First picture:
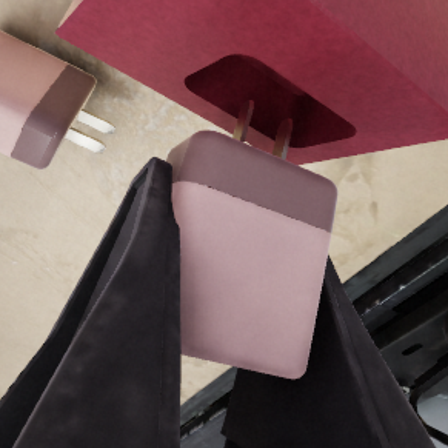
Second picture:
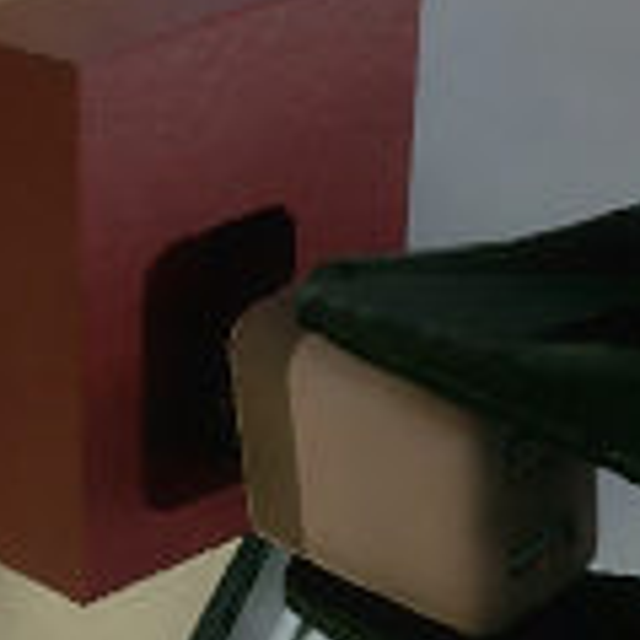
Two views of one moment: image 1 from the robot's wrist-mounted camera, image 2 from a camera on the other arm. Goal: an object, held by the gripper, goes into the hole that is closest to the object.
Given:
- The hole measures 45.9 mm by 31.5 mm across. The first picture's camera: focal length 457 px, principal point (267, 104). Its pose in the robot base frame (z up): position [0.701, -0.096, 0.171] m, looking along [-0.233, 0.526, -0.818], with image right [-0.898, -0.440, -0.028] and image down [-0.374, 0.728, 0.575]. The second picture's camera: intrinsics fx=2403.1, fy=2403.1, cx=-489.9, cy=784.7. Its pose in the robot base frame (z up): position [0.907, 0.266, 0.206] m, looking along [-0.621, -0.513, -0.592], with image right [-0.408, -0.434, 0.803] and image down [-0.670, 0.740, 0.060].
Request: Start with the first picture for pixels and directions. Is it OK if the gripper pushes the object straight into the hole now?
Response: No. Turn the object 11° clockwise, as seen from its rear end. Then guide it straight in.
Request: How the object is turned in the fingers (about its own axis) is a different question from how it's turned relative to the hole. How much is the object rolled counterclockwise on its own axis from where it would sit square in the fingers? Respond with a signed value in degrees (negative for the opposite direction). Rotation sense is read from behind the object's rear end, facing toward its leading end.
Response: 10
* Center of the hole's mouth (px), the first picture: (270, 108)
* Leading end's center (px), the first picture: (268, 111)
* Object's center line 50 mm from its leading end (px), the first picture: (220, 300)
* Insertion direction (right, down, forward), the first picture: [0.24, -0.86, 0.46]
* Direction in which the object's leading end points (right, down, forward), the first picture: [0.22, -0.87, 0.44]
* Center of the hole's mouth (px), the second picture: (218, 362)
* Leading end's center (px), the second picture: (223, 362)
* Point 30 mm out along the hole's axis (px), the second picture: (363, 418)
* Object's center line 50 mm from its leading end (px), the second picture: (473, 469)
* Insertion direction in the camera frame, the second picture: [-0.49, -0.41, 0.77]
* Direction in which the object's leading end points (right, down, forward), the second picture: [-0.49, -0.44, 0.76]
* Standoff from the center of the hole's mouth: 1.1 mm
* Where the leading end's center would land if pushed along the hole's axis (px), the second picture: (218, 360)
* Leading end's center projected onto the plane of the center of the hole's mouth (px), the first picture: (269, 107)
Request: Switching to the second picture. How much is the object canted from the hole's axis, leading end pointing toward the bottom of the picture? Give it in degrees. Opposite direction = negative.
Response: -1
